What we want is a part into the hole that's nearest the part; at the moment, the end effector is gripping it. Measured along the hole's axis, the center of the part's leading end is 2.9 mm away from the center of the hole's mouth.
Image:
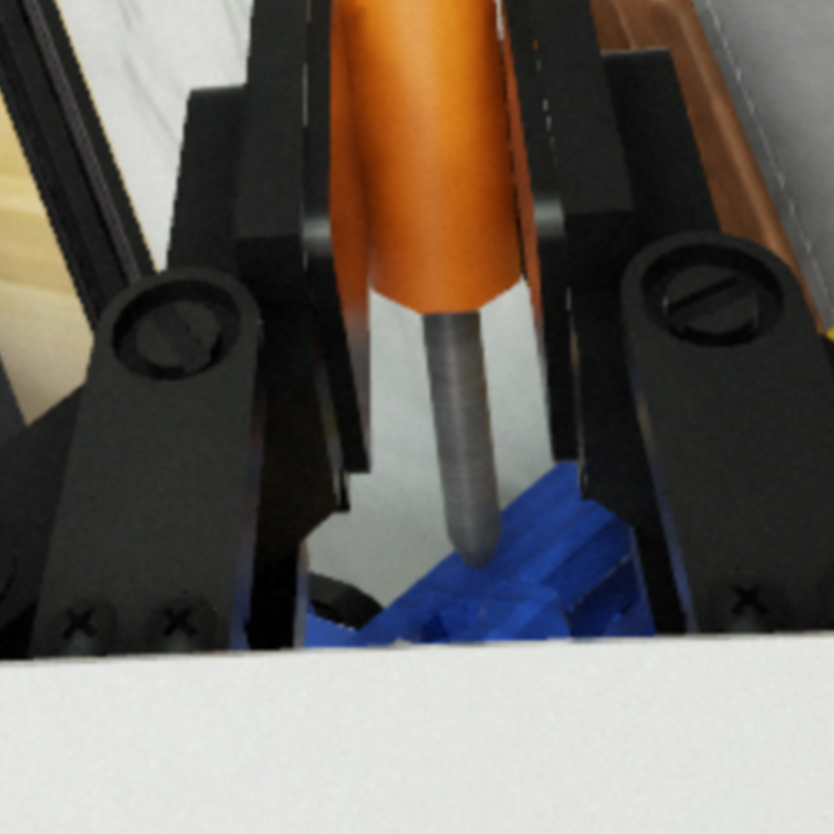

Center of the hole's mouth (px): (445, 616)
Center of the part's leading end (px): (477, 560)
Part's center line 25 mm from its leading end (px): (455, 363)
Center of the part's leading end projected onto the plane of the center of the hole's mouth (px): (487, 584)

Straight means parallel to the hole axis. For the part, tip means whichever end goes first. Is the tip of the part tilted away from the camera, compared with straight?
Yes

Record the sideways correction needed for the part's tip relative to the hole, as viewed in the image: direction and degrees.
Right, 13°

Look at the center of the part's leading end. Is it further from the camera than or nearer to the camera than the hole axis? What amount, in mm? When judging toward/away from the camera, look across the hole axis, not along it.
2.6 mm further

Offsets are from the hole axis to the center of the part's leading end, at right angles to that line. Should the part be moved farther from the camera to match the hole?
No
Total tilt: 20 deg
